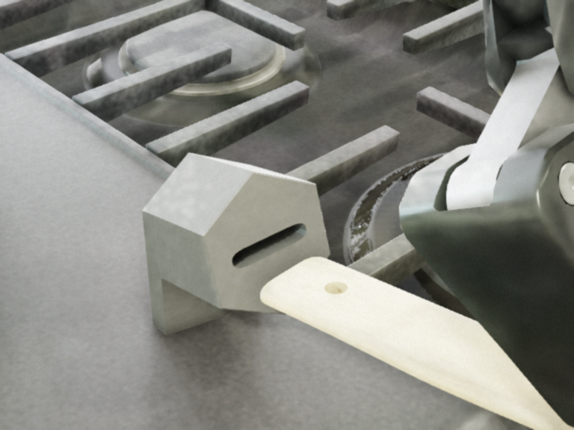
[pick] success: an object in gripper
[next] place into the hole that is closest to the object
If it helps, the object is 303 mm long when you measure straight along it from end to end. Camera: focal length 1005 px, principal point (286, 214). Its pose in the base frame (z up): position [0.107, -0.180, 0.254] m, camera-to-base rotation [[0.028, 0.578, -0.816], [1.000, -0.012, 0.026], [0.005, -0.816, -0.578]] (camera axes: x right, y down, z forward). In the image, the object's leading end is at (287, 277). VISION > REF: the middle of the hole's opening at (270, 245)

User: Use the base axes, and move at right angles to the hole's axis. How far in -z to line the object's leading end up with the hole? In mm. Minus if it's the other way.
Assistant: -5
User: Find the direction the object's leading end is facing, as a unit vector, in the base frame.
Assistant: [-0.69, -0.71, -0.15]
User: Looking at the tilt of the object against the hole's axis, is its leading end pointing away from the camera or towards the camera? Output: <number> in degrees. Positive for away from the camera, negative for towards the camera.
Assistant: -14
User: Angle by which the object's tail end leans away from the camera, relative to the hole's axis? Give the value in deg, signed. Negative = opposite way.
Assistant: 14
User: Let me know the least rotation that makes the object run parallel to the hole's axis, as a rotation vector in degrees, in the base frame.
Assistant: [8, -6, -10]
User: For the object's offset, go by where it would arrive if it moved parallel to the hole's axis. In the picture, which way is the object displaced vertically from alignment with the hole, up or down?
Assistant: Down
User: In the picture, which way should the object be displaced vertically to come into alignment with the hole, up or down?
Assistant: Up
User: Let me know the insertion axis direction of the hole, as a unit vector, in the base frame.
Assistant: [-0.78, -0.55, -0.30]
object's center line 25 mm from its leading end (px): (354, 305)
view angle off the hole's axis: 37 degrees
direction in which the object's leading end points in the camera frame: [-0.73, -0.27, 0.63]
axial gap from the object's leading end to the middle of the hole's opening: 14 mm
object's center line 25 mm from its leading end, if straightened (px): (340, 300)
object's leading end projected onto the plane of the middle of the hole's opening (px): (261, 266)
